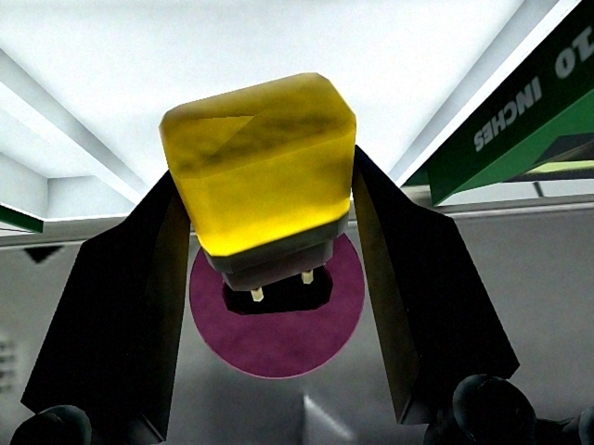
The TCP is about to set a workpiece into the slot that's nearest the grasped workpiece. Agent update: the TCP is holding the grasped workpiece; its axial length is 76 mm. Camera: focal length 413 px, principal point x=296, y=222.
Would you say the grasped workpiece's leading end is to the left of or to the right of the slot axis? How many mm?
Right, 2.2 mm
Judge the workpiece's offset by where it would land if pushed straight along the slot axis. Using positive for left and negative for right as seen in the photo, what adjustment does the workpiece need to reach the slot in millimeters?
+2.2 mm
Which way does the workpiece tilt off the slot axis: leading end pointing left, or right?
Right
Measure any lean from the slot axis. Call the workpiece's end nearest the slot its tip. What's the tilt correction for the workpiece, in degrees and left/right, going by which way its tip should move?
4° left
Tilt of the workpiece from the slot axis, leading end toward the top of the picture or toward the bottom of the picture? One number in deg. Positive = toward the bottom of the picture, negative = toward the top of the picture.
24
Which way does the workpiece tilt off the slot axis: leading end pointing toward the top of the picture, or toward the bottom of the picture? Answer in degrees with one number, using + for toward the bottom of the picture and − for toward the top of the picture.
24
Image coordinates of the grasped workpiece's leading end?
x=283, y=289
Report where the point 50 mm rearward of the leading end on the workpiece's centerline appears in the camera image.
x=268, y=197
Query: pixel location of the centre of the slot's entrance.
x=277, y=286
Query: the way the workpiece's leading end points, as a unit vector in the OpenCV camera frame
[0.05, 0.59, 0.81]
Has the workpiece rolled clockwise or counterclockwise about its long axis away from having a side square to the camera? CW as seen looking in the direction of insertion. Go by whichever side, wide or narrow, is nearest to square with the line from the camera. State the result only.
Counterclockwise
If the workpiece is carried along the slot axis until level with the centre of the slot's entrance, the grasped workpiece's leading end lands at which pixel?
x=283, y=290
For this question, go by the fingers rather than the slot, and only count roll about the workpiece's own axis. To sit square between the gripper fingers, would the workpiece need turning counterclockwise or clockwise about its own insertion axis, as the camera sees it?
Clockwise
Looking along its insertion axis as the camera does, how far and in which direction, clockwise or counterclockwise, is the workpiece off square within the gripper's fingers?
It's 16° counterclockwise off square in the fingers.
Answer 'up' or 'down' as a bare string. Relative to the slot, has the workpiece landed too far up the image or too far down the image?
down
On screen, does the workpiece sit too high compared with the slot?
No
